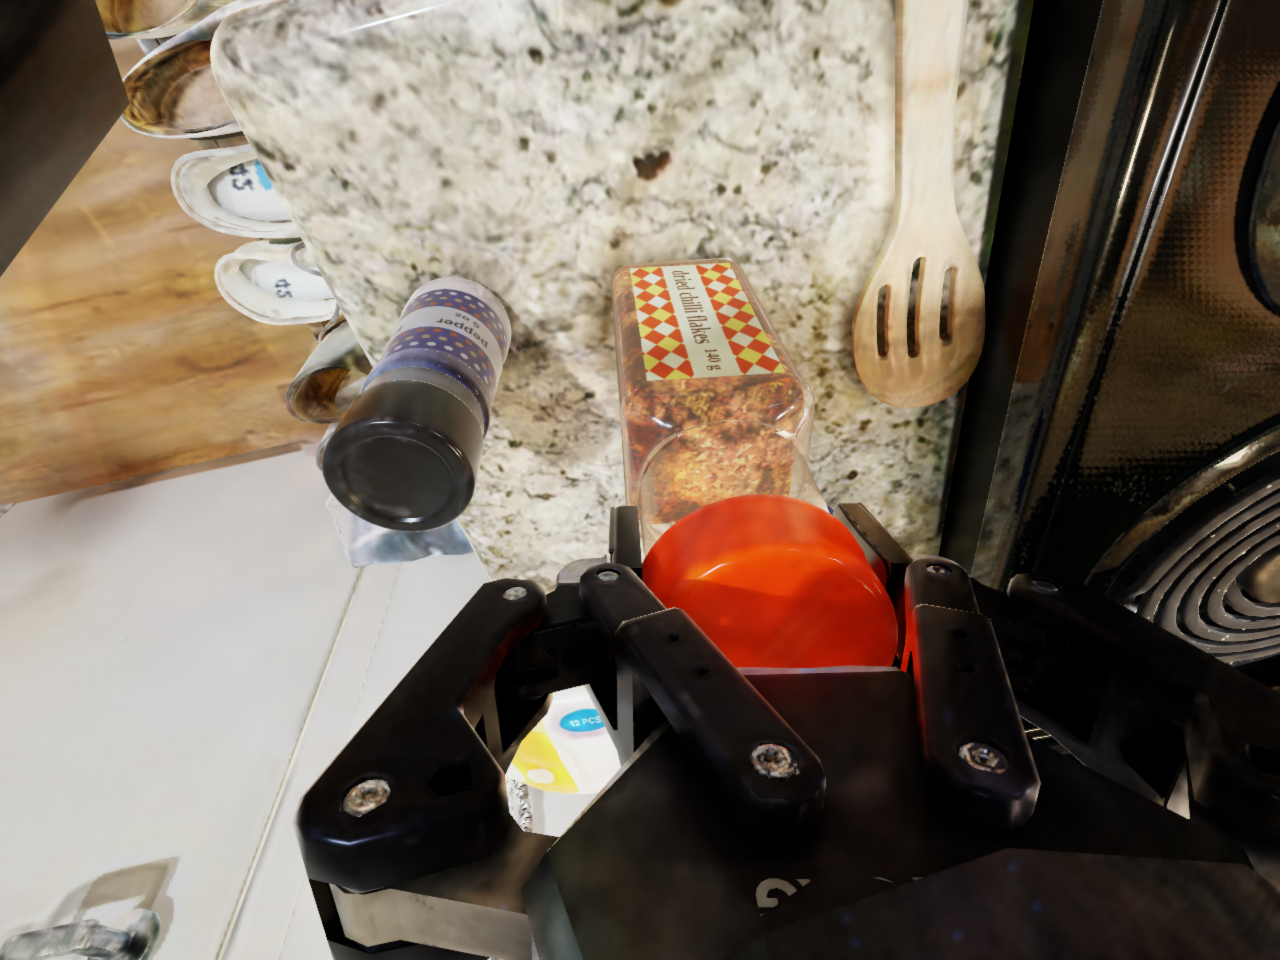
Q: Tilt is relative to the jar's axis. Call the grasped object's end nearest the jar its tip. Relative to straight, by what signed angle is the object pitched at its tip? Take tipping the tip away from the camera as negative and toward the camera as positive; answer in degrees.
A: -14°

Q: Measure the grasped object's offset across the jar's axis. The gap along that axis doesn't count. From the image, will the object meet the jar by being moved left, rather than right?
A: No

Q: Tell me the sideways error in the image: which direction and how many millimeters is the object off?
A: Left, 0.7 mm
